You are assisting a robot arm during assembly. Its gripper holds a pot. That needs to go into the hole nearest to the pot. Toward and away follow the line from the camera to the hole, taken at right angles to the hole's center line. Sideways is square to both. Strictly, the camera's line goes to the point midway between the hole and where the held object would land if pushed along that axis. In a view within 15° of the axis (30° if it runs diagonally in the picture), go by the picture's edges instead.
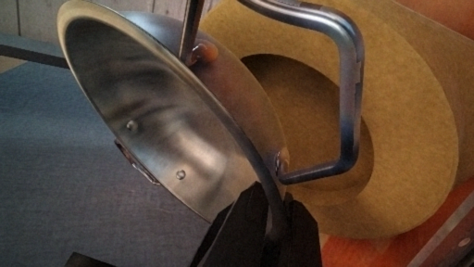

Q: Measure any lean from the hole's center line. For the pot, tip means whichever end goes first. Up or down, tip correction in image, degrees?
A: Down 4.0°
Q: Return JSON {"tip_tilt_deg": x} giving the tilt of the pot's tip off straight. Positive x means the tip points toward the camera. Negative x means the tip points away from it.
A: {"tip_tilt_deg": 4.2}
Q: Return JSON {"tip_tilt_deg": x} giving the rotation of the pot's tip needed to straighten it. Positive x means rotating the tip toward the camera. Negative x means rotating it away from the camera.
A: {"tip_tilt_deg": -4.2}
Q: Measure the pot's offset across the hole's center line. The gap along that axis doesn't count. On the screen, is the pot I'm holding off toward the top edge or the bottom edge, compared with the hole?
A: top
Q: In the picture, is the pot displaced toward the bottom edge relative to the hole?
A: No
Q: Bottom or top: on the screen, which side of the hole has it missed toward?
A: top
